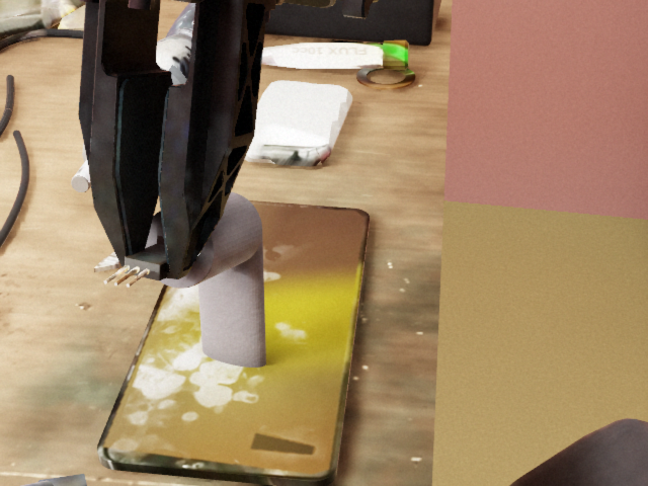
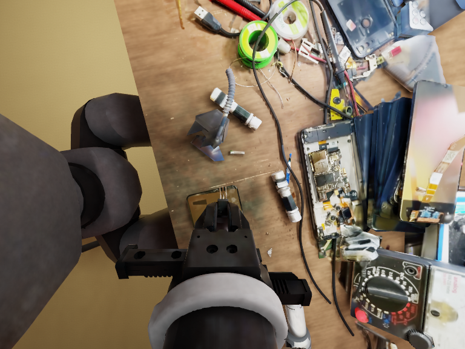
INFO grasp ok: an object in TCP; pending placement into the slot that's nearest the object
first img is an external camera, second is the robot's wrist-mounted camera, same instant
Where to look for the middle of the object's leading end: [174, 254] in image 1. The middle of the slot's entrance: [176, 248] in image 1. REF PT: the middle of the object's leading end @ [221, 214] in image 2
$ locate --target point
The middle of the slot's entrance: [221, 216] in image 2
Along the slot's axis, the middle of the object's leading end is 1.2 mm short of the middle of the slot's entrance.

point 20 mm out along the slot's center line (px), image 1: [142, 261]
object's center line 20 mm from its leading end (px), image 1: [138, 272]
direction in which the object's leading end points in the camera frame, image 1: [0.35, -0.22, 0.91]
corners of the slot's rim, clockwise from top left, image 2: [215, 214], [227, 214], [228, 217], [215, 217]
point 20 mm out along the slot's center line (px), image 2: [222, 199]
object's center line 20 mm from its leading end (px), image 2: [222, 197]
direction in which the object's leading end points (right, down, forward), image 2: [-0.05, 0.93, 0.35]
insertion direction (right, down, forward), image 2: [-0.03, 0.91, 0.40]
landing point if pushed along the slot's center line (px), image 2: [221, 215]
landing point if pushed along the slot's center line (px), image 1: [176, 254]

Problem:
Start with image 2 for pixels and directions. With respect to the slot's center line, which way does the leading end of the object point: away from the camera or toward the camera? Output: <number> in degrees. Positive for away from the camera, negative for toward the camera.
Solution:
-3.0

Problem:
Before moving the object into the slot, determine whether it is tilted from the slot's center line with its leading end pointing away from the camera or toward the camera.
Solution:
toward

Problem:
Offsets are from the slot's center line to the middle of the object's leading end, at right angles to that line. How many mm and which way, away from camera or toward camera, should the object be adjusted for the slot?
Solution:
1.6 mm toward the camera.

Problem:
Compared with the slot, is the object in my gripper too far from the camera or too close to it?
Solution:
It's too far from the camera.

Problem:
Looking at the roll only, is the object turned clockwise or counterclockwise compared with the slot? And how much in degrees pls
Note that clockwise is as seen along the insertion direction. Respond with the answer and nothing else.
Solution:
0.5° counterclockwise

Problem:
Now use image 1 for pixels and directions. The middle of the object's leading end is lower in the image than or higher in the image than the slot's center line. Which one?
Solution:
lower
